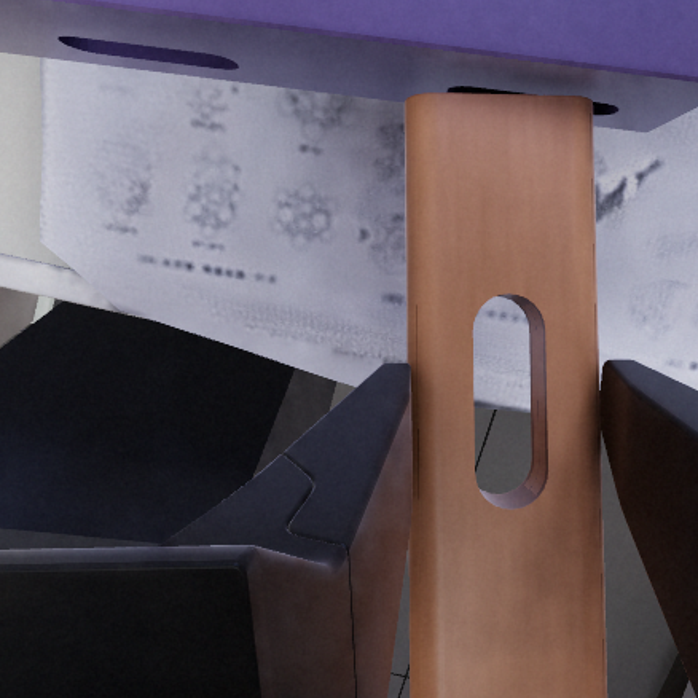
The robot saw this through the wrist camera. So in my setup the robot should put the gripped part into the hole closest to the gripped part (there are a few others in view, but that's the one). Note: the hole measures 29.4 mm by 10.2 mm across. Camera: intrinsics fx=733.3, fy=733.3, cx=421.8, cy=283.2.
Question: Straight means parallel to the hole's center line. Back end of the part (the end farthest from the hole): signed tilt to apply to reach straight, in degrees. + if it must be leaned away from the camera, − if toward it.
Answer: 5°

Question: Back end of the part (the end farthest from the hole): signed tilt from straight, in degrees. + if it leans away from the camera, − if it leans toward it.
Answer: -5°

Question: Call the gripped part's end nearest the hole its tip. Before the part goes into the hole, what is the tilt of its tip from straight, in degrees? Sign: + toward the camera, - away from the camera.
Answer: -5°

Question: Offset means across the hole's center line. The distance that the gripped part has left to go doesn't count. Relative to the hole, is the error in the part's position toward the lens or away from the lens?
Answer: Toward the lens

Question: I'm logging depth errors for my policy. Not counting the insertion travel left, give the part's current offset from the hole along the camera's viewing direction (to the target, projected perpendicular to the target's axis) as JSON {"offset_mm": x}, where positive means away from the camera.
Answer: {"offset_mm": -14}

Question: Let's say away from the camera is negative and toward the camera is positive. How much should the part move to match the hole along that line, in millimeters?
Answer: -14 mm

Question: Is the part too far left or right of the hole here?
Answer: left

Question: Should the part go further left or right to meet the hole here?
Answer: right

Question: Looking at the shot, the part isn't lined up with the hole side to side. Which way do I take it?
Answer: Right

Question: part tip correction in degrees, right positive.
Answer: 8
